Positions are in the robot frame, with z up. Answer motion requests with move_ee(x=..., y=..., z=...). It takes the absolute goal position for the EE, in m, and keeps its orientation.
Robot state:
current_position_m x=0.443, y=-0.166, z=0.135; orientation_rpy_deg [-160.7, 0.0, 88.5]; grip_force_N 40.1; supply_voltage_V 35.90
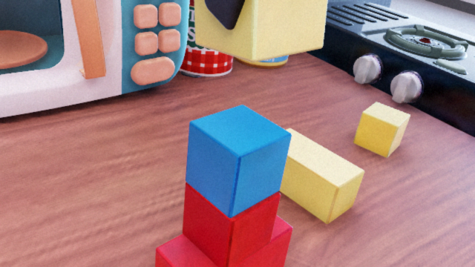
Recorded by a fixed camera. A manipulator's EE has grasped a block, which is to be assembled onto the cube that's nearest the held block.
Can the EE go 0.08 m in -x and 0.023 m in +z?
move_ee(x=0.363, y=-0.166, z=0.158)
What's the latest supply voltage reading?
35.90 V
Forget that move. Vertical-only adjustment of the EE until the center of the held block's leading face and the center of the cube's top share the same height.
move_ee(x=0.443, y=-0.166, z=0.099)
